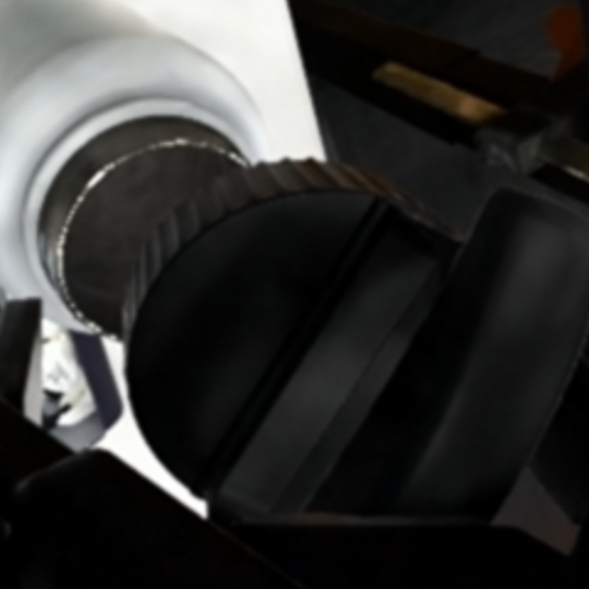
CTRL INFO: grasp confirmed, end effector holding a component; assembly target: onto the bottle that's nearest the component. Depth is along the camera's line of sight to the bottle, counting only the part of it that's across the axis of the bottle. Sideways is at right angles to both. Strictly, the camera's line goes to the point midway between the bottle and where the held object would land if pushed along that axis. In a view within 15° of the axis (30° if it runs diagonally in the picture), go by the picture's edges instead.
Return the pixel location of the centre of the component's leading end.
(288, 314)

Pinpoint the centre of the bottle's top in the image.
(168, 249)

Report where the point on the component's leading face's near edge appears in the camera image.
(194, 188)

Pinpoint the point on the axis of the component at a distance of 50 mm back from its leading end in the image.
(360, 463)

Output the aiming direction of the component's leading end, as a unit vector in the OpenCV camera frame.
[0.00, -0.32, 0.95]

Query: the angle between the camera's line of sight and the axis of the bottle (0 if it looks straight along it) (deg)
34°

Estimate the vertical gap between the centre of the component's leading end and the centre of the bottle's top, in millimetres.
39.7 mm

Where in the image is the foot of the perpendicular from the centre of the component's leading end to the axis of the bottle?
(233, 335)

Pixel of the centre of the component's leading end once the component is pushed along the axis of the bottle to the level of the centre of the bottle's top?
(214, 233)

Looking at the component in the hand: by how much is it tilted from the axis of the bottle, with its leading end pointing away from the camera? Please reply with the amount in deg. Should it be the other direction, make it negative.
14

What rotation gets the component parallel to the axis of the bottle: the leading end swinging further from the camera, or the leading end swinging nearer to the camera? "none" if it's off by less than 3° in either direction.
Nearer

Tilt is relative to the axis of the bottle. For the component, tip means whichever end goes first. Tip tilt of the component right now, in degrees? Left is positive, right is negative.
-9°

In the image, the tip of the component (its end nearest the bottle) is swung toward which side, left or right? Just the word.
right

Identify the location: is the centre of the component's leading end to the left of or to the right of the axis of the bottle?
Right

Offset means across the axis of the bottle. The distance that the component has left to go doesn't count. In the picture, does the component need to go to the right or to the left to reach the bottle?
It needs to go to the left.
